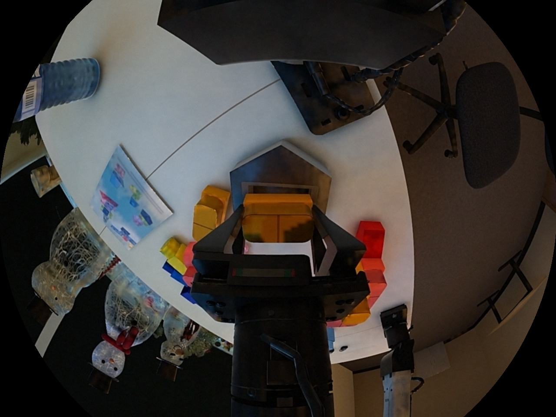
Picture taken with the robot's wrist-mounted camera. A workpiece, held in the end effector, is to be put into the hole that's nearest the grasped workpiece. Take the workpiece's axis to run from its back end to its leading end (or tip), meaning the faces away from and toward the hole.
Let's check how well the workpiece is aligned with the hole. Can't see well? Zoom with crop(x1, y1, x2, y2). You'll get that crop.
crop(230, 140, 360, 270)
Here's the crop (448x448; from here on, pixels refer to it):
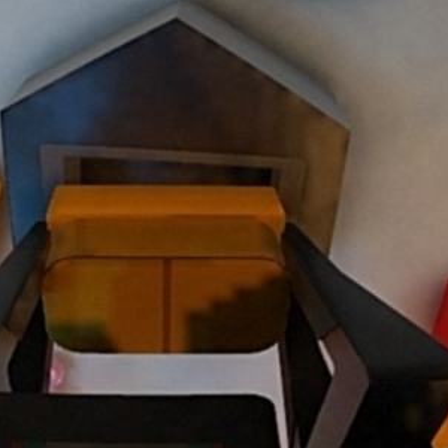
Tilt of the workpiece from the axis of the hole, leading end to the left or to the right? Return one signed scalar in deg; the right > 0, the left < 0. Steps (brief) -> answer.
Leading end at [165, 233]
30 mm back along its center line: [166, 287]
If it were straight, that would be at [155, 295]
The difference has a component of 9.5 px to the right
At about 3.95 px/mm, that's 9.5 / 3.95 = 2.4 mm
Its back end leans asin(2.4 / 30) = 5° that way, so its leading end points to the left
Final answer: -5
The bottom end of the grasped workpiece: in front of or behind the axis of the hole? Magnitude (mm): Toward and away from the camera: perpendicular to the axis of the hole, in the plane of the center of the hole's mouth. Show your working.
Leading end at [165, 233], hole at [169, 209]
Gap along the axis ≈ 7.3 mm
Pushed straight in, it lands at [167, 220]
Its miss has a component of 11.5 px away from the viewer
Scale that way ≈ 2.87 px/mm
Offset = 11.5 / 2.87 = 4.0 mm
Final answer: 4.0 mm behind
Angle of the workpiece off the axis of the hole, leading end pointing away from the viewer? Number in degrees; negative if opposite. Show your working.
If it were straight, the workpiece would be seen about 32° from end-on
It's seen about 27° from end-on
Its back end leans 32 - 27 = 5° toward the viewer, so its leading end points away from the viewer
Final answer: 5
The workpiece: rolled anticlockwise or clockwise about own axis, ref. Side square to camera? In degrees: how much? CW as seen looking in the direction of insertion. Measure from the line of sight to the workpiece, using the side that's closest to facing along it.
2° clockwise
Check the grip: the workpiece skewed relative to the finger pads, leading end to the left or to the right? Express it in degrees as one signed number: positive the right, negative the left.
1
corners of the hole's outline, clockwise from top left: [62, 155], [281, 168], [269, 260], [68, 247]
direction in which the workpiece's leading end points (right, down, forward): [-0.01, -0.46, 0.89]
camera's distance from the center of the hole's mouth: 19.7 cm
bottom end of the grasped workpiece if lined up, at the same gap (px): [167, 222]
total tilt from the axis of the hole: 7°
